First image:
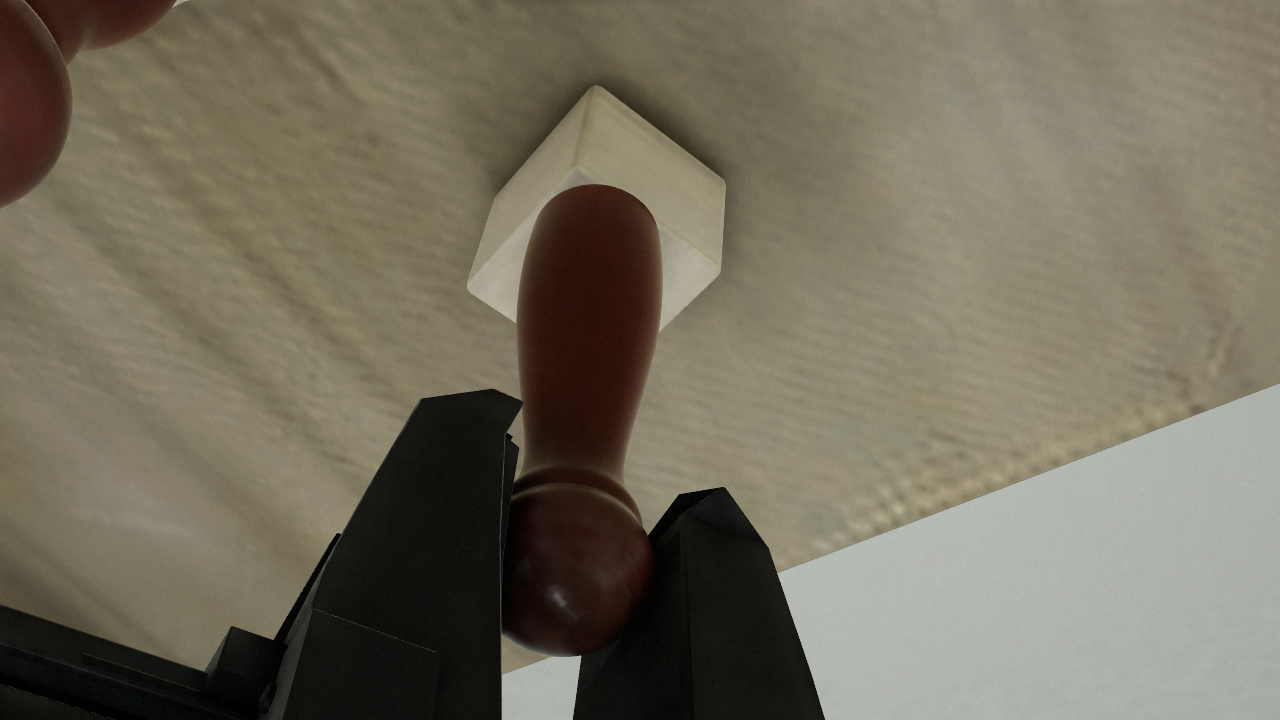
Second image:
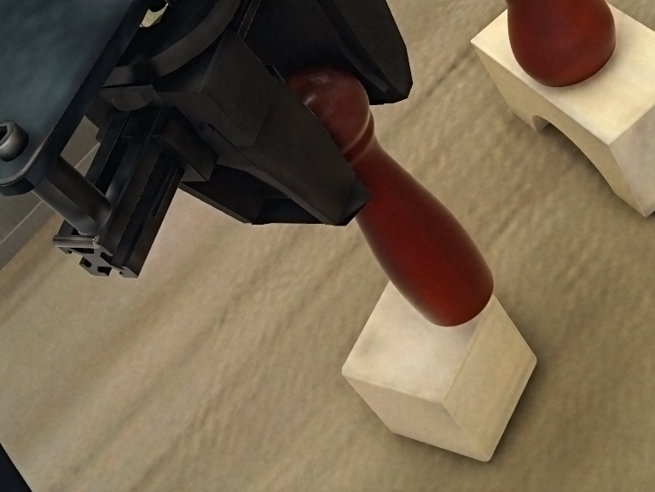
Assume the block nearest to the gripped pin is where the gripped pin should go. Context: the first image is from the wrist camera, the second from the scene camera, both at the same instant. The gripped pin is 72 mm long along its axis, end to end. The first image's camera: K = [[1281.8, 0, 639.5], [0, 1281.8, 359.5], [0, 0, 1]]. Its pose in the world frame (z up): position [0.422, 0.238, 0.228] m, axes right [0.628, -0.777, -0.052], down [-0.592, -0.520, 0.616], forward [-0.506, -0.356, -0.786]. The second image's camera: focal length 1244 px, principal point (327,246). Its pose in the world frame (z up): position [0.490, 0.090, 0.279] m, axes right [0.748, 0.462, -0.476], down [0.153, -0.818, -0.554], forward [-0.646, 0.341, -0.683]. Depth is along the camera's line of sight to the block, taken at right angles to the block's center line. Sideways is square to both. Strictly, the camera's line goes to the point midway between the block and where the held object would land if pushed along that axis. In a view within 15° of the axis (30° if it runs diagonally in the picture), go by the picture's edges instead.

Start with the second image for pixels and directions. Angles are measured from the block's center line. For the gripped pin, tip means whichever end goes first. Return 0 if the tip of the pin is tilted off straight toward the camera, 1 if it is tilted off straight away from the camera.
1
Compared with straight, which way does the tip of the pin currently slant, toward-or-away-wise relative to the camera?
Away from the camera
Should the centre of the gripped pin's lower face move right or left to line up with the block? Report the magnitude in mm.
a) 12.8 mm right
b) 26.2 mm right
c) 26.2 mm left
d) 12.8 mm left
d
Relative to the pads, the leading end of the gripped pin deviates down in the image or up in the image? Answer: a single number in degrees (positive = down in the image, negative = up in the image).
+1.3
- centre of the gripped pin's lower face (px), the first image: (596,236)
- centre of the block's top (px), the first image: (591,283)
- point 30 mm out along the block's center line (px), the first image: (573,409)
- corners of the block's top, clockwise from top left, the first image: (575,167), (724,274), (606,386), (462,292)
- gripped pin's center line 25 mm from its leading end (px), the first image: (585,342)
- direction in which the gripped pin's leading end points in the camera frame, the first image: [0.03, -0.61, 0.79]
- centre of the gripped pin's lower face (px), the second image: (456,292)
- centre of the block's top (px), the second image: (414,332)
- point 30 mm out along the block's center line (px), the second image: (353,260)
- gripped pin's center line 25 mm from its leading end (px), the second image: (408,230)
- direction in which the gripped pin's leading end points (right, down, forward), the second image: [0.47, 0.54, 0.70]
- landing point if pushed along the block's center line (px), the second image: (473,314)
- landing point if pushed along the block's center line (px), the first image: (601,203)
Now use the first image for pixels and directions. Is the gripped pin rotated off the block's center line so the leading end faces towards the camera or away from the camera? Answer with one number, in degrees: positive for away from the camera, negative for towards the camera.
+0.6
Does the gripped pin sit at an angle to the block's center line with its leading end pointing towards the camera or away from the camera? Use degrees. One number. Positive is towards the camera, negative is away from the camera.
-0.6
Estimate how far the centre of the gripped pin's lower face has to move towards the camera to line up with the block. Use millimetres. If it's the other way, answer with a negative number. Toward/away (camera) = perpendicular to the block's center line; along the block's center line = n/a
-14.5
